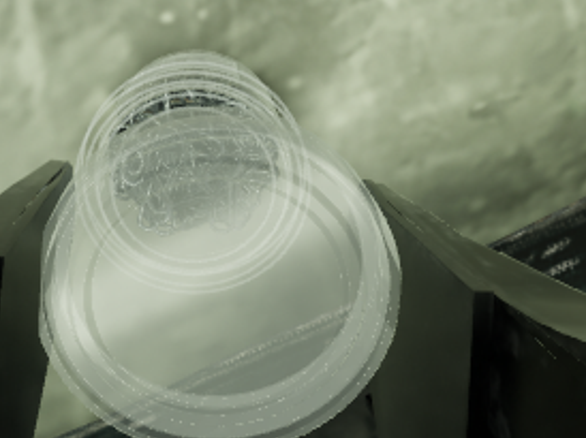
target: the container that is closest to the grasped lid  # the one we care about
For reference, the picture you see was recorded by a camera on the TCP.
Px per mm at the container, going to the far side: 3.8
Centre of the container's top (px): (193, 188)
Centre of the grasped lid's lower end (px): (215, 269)
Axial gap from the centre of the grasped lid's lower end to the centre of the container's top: 0.0559 m

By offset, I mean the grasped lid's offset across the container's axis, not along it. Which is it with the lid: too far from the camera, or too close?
Too close to the camera, 5.3 mm.

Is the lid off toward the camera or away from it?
toward
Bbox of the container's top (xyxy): [96, 93, 290, 276]
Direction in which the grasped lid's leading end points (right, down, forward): [0.00, -0.30, 0.95]
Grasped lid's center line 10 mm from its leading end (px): (216, 297)
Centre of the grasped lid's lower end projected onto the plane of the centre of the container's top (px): (211, 168)
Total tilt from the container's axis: 0°
